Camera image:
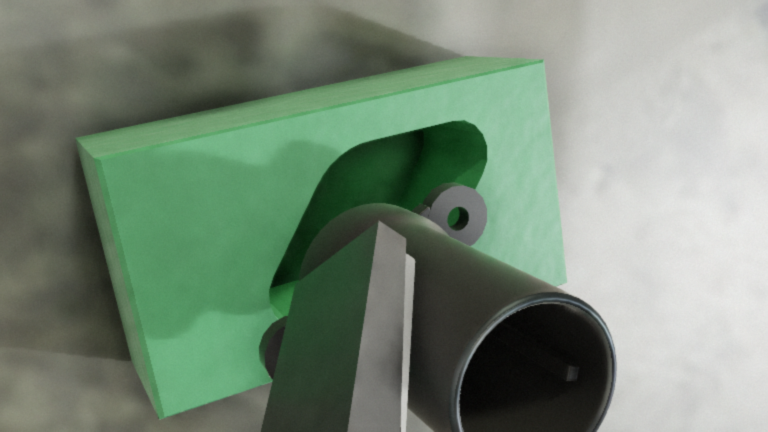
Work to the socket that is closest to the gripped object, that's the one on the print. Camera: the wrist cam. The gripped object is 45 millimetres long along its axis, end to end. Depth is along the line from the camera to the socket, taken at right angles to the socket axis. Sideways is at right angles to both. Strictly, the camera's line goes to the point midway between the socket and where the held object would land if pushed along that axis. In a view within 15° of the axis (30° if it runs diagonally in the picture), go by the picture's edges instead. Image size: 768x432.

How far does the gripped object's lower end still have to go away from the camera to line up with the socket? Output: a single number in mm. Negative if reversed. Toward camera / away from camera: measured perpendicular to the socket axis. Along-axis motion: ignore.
4
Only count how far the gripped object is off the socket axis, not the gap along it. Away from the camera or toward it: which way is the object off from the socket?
toward
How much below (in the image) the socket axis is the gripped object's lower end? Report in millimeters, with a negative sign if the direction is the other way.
9
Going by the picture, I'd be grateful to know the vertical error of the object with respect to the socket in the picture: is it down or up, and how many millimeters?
Down, 9 mm
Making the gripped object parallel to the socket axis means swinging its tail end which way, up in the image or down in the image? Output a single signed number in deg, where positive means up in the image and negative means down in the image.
1
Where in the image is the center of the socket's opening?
(382, 222)
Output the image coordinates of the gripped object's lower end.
(372, 279)
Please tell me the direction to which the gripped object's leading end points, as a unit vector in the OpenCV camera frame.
[-0.41, -0.20, 0.89]
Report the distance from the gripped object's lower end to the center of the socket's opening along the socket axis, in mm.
13
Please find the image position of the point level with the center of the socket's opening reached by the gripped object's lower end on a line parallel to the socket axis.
(341, 260)
